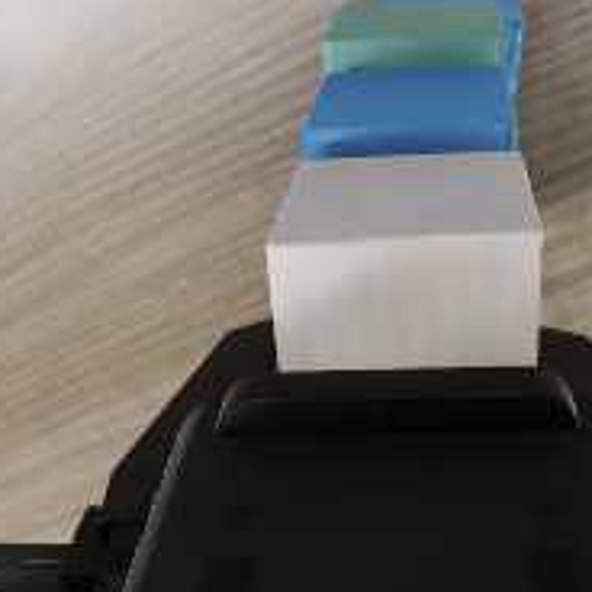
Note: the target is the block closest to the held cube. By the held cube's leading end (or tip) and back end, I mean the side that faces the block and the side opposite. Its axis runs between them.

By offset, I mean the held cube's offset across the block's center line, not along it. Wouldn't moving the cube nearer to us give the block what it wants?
Yes
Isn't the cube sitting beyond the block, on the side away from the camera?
Yes
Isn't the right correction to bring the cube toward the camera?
Yes
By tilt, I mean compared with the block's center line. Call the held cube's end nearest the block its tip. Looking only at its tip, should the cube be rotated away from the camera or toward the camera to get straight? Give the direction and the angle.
Toward the camera, 3°
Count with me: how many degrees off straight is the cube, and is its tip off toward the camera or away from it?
3 degrees, away from the camera.
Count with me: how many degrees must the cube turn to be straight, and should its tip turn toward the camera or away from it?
3 degrees, toward the camera.
